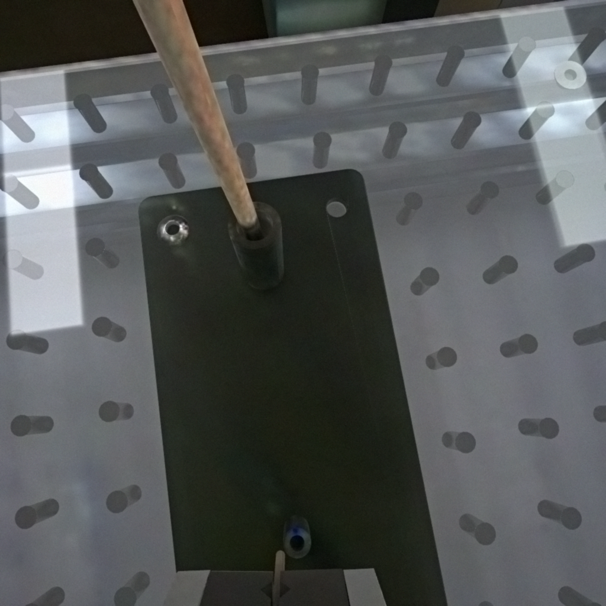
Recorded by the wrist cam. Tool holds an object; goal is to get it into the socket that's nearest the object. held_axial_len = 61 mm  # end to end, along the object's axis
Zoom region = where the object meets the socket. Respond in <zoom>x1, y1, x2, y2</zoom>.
<zoom>220, 506, 320, 606</zoom>
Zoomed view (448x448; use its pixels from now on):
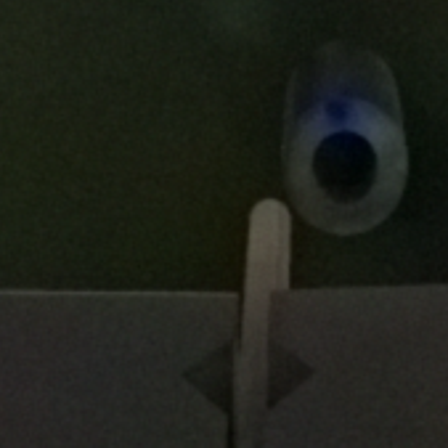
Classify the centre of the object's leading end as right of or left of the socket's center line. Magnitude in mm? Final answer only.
Left, 3.8 mm
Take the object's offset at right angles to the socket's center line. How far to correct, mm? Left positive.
-3.8 mm
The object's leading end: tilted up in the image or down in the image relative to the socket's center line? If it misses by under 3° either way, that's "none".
Up
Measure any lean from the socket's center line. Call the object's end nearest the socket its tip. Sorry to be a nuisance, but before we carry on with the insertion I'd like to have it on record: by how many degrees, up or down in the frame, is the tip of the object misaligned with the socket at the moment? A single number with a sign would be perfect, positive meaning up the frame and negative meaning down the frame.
+4°
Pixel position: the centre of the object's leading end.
(270, 218)
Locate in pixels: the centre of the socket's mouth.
(344, 167)
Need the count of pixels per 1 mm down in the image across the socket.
19.9
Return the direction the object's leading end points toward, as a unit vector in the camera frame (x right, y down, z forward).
[-0.03, 0.14, 0.99]
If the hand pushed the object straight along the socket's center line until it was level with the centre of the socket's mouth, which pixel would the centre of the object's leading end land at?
(274, 167)
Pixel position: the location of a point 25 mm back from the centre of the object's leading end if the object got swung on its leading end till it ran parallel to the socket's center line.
(256, 387)
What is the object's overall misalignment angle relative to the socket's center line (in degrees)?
4°
